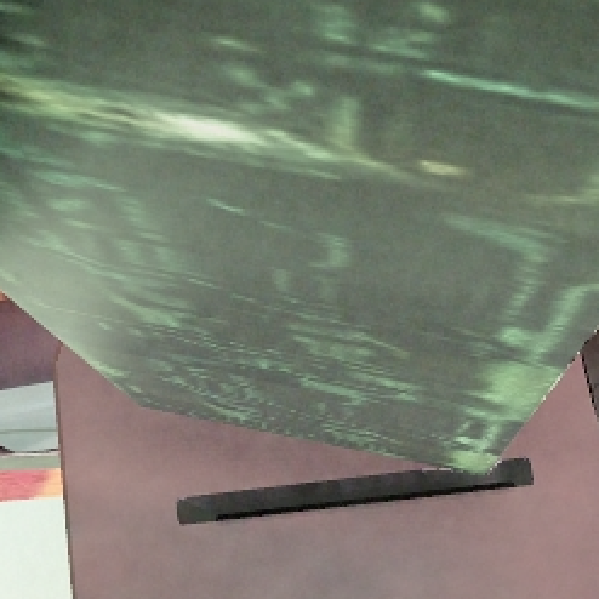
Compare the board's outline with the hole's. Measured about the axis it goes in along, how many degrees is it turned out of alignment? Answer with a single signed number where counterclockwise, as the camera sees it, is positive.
-18.1 degrees

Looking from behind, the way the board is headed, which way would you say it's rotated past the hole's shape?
Clockwise.

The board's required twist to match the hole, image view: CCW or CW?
CCW

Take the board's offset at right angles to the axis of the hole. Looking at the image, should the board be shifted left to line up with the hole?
No

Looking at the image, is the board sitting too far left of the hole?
Yes

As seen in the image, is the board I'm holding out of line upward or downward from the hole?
upward

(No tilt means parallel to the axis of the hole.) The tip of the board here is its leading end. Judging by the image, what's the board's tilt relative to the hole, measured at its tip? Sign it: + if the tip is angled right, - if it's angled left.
-1.6°

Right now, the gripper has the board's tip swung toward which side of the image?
Left

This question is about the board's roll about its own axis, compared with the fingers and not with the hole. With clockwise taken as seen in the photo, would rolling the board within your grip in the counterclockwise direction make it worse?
No

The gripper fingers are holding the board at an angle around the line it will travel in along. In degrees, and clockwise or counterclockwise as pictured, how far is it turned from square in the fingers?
18.1 degrees, clockwise
